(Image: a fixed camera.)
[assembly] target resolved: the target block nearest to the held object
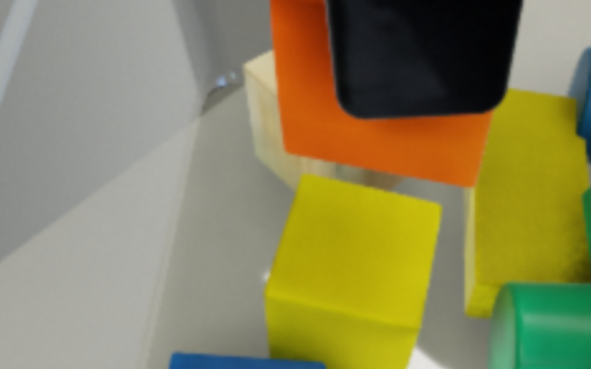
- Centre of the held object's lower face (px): (392, 108)
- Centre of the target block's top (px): (358, 244)
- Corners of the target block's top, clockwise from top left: (300, 168), (444, 201), (420, 327), (260, 293)
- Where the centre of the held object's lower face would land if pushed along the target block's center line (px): (381, 213)

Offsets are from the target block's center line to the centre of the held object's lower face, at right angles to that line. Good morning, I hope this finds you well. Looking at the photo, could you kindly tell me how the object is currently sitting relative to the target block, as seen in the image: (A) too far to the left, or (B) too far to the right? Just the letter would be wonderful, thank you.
B

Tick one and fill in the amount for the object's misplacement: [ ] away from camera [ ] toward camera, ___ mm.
Away from camera, 8.1 mm

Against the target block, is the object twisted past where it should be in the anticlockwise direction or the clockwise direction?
anticlockwise

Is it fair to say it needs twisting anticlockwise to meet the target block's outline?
No

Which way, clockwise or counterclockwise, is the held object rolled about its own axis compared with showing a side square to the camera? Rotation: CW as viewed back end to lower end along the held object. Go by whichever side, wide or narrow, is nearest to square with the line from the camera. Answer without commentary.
Clockwise
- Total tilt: 0°
